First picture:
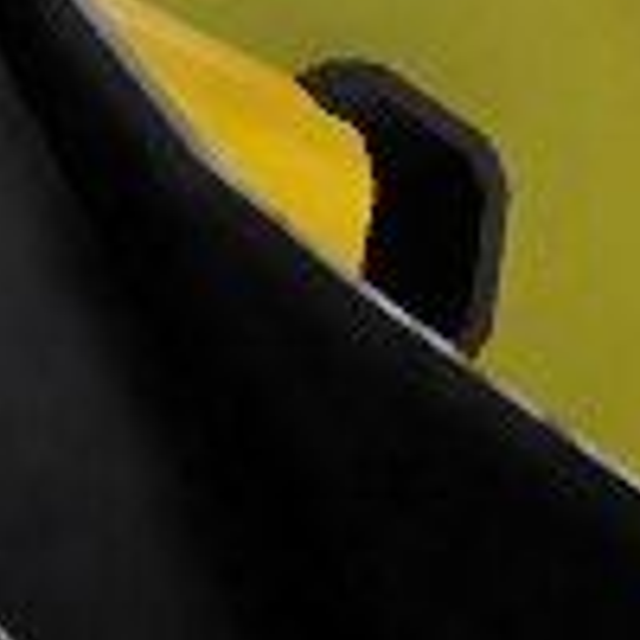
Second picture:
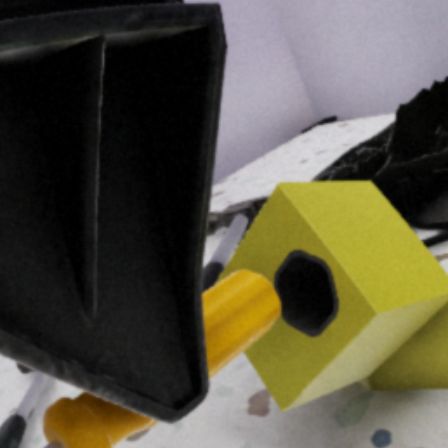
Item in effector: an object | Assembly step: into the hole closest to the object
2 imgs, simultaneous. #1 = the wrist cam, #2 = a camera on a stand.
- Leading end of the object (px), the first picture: [260, 235]
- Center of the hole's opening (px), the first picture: [327, 248]
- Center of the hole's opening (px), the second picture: [304, 293]
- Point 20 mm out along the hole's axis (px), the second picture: [254, 305]

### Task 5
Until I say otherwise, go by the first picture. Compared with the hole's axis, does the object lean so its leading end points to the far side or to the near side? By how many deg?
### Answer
18° to the near side

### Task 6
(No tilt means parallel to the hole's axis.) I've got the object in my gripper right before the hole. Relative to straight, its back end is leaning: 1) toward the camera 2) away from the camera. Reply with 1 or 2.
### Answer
2
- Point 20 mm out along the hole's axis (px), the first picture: [215, 218]
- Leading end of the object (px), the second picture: [257, 296]
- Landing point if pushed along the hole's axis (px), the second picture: [302, 286]

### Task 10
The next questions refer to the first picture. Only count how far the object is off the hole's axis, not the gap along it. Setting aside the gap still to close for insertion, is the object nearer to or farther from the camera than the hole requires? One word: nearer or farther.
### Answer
nearer

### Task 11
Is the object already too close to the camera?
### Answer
Yes
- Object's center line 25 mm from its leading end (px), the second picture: [196, 343]
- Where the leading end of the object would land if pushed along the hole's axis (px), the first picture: [354, 259]
